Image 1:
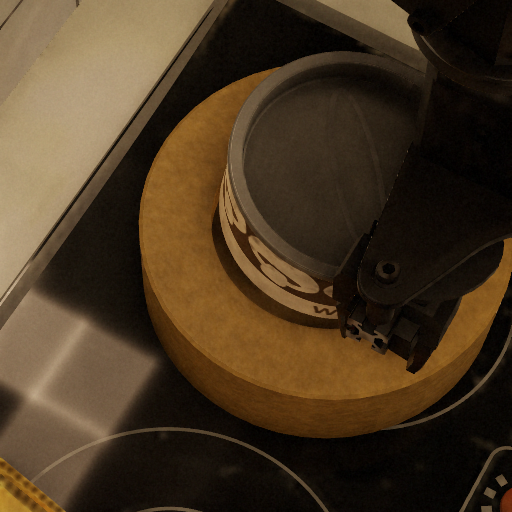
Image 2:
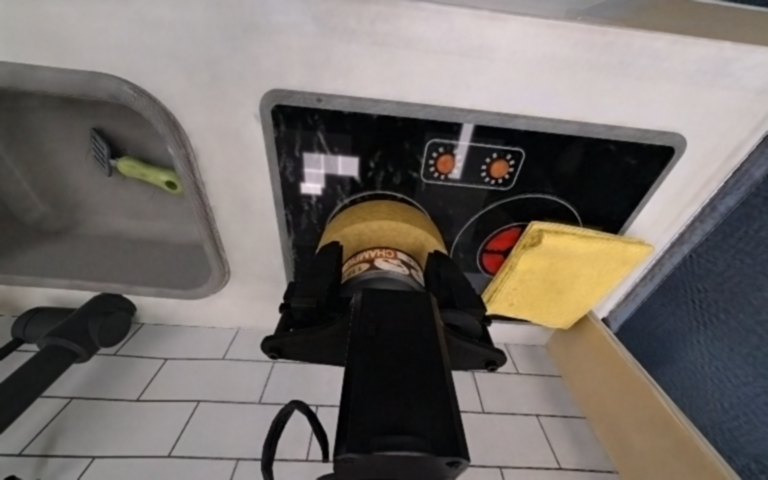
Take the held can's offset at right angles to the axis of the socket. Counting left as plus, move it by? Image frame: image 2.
-0.7 mm
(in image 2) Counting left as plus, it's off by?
0.7 mm
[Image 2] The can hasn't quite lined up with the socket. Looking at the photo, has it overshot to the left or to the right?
It has overshot to the left.
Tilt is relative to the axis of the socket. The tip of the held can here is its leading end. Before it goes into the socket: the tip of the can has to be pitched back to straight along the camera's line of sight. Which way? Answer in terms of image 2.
Toward the lens
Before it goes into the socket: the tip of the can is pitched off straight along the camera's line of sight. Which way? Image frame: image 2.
Away from the lens
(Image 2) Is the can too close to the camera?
Yes.
